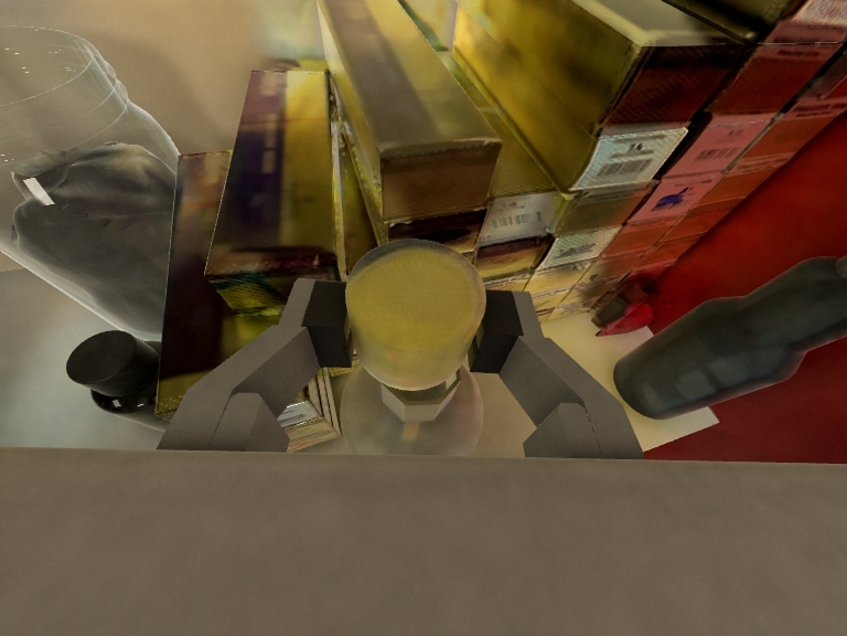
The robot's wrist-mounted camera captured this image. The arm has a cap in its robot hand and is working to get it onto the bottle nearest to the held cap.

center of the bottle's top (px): (420, 366)
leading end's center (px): (411, 337)
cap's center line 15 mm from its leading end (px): (414, 310)
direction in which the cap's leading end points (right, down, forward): [-0.08, 0.53, 0.84]
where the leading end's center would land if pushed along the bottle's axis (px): (409, 357)
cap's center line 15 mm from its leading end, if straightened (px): (414, 310)
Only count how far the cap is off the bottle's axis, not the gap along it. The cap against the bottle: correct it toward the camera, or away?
toward the camera
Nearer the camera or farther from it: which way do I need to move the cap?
Nearer the camera.
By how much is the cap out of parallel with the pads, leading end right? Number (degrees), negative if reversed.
0
